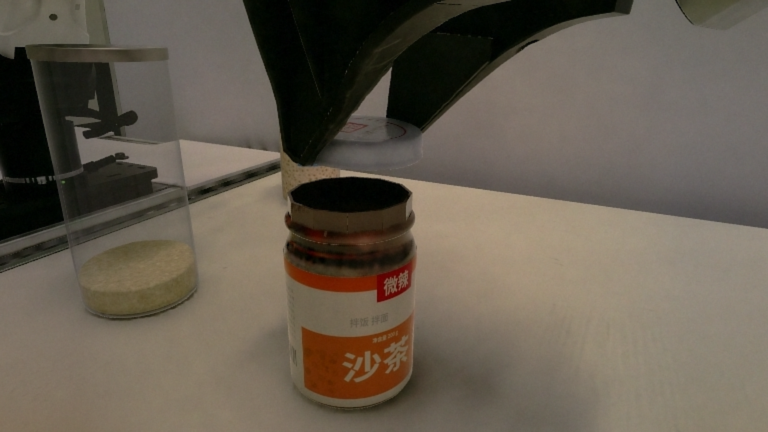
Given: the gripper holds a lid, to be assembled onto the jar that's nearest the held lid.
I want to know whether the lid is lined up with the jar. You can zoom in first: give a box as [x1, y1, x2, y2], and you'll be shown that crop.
[230, 30, 500, 300]
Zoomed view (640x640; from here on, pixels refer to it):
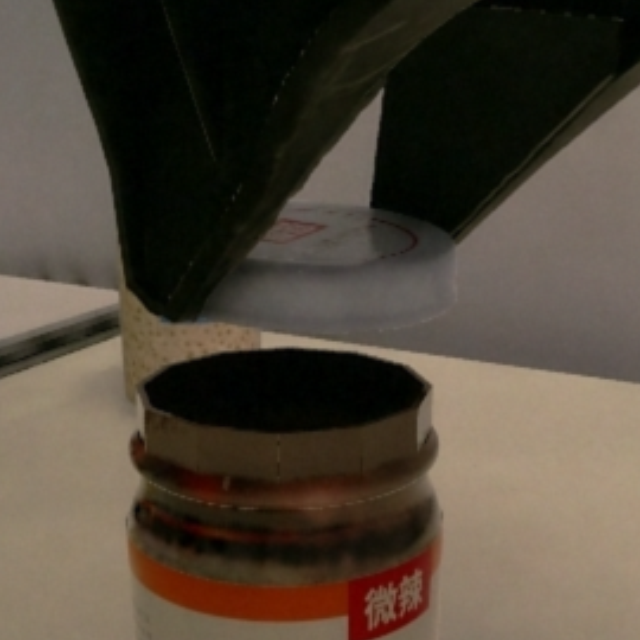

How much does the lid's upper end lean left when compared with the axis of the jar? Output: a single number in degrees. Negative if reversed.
-3

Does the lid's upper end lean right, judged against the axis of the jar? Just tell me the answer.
Yes

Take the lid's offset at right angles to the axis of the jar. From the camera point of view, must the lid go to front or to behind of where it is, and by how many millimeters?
To front, 20 mm

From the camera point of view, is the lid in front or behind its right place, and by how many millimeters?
Behind, 20 mm

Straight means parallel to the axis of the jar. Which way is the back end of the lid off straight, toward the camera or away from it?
Toward the camera, by 3°.

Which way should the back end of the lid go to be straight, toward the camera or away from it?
Away from the camera, by 3°.

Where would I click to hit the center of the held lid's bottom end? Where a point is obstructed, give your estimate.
(300, 286)

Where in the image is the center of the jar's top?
(284, 384)

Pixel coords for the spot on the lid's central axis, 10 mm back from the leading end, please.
(302, 236)

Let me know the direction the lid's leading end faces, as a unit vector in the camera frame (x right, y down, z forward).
[-0.07, 0.92, 0.38]

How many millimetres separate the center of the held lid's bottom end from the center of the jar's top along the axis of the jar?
15 mm

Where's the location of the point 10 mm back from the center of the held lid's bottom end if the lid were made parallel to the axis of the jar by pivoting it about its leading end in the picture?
(300, 236)

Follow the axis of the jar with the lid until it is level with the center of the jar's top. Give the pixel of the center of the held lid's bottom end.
(301, 356)

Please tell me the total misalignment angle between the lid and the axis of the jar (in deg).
4°
